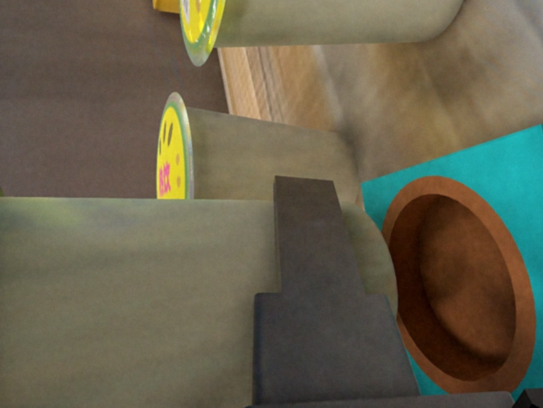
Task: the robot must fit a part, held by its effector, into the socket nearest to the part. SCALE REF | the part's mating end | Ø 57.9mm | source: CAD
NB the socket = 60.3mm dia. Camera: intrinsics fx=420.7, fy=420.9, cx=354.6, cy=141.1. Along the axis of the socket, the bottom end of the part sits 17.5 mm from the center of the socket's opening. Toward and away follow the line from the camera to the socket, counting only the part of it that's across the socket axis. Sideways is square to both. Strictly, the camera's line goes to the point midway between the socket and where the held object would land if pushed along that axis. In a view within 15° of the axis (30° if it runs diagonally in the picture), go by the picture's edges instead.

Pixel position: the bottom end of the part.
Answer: (356, 274)

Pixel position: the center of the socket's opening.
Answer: (440, 283)

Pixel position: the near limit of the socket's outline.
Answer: (508, 269)

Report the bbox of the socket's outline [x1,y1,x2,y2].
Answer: [388, 193, 515, 381]

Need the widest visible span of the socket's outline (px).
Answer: 194 px

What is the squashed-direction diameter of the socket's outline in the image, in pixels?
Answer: 117 px

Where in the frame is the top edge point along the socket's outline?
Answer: (416, 197)

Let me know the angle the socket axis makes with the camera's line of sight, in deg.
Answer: 50 degrees

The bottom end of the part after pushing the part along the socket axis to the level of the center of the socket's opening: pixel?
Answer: (394, 265)

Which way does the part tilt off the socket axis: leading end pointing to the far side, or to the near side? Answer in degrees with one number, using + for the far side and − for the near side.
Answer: -1

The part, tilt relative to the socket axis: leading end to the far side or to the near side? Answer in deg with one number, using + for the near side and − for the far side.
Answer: 1

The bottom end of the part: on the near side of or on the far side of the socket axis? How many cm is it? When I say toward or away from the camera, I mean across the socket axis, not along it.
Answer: far side, 2.43 cm

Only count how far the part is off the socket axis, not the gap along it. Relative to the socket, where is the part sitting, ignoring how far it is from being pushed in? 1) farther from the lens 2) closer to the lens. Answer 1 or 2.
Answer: 1

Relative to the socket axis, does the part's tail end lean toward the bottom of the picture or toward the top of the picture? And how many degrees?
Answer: down, 1 degree
